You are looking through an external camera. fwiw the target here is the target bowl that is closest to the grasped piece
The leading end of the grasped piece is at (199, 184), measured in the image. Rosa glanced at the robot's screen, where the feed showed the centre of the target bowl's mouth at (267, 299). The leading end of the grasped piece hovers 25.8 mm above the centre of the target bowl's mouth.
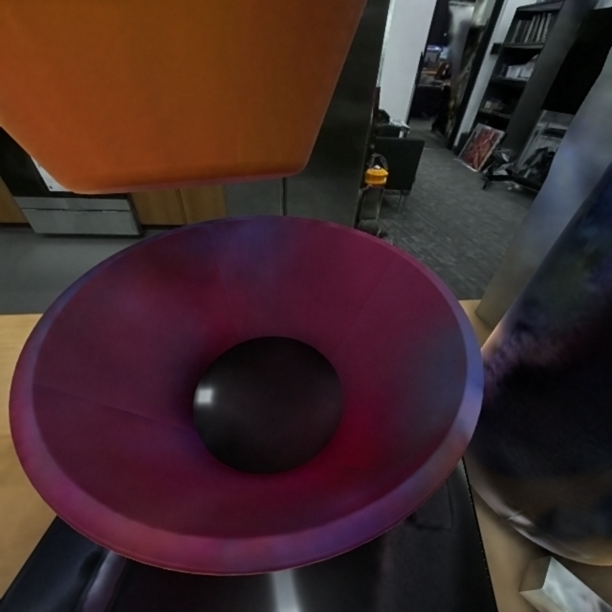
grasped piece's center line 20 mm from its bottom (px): (181, 103)
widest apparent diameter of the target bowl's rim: 427 px
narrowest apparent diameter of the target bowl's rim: 308 px
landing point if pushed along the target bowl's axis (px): (214, 259)
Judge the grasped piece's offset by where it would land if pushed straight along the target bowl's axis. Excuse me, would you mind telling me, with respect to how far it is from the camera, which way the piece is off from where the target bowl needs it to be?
Too far from the camera
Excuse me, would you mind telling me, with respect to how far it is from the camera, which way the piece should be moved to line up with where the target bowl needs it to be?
Nearer the camera
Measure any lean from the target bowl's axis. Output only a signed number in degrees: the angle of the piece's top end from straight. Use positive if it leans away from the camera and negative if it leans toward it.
20
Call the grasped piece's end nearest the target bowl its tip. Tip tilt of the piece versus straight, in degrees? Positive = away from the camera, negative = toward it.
-20°
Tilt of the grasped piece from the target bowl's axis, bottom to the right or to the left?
right
